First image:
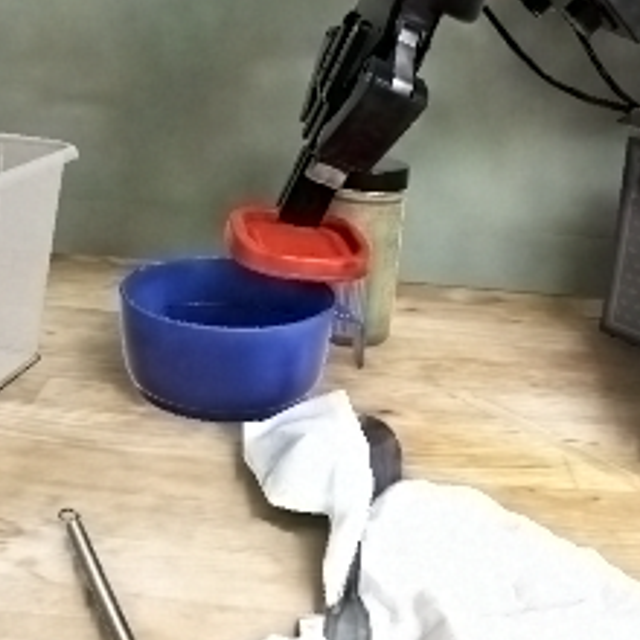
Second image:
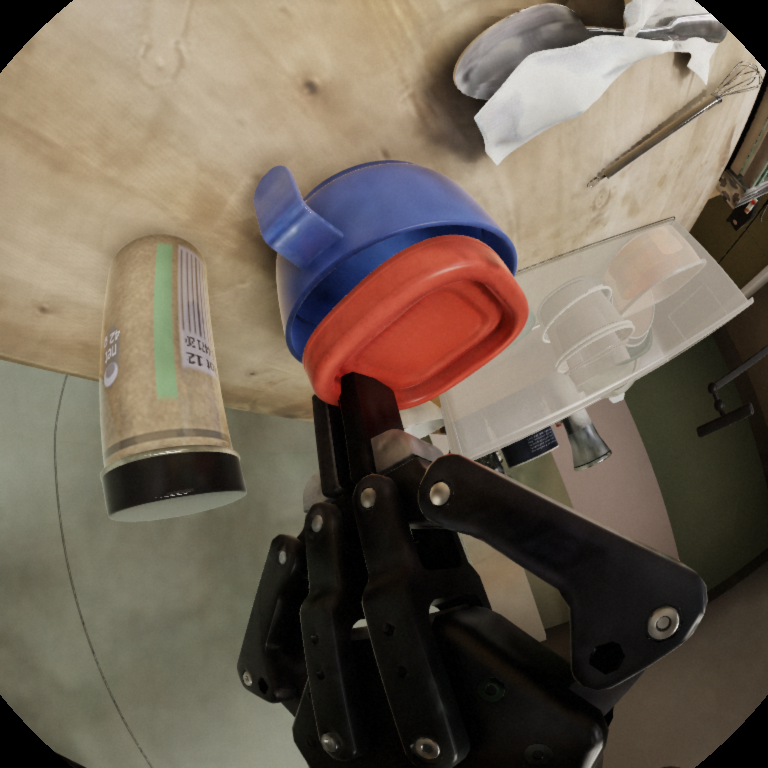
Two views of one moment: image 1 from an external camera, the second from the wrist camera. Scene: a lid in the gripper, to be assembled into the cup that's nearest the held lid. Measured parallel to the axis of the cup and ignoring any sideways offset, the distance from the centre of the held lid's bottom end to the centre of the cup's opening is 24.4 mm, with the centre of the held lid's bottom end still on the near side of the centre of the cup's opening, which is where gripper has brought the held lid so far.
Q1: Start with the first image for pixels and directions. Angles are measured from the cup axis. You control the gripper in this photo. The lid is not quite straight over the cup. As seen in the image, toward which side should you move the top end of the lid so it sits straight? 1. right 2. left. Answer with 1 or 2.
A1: 2

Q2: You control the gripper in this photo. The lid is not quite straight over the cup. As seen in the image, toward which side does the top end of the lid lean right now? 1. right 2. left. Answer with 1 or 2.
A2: 1

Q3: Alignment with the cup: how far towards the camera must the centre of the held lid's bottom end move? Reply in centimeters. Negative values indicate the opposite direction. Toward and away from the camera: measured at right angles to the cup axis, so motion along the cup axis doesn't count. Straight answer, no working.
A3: -0.6

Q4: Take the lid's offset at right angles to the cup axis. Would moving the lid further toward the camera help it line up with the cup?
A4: No

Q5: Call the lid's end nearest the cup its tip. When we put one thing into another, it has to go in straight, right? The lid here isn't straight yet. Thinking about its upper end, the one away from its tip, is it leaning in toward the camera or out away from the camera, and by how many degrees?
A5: In toward the camera, 5 degrees.

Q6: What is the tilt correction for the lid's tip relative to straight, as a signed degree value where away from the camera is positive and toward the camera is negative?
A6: -5°
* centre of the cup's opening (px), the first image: (227, 289)
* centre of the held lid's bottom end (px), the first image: (293, 249)
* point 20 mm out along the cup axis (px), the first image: (229, 250)
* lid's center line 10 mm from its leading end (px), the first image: (296, 230)
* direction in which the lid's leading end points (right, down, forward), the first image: [-0.12, 0.91, 0.39]
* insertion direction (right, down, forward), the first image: [-0.03, 0.95, 0.30]
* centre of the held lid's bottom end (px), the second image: (418, 334)
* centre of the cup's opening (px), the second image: (409, 314)
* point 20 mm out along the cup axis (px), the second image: (426, 353)
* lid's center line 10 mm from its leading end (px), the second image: (431, 359)
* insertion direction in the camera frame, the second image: [-0.34, -0.89, 0.31]
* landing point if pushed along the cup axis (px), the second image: (391, 277)
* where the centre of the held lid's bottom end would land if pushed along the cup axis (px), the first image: (289, 297)

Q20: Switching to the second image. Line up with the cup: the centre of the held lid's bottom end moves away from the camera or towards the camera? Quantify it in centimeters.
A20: away, 3.1 cm
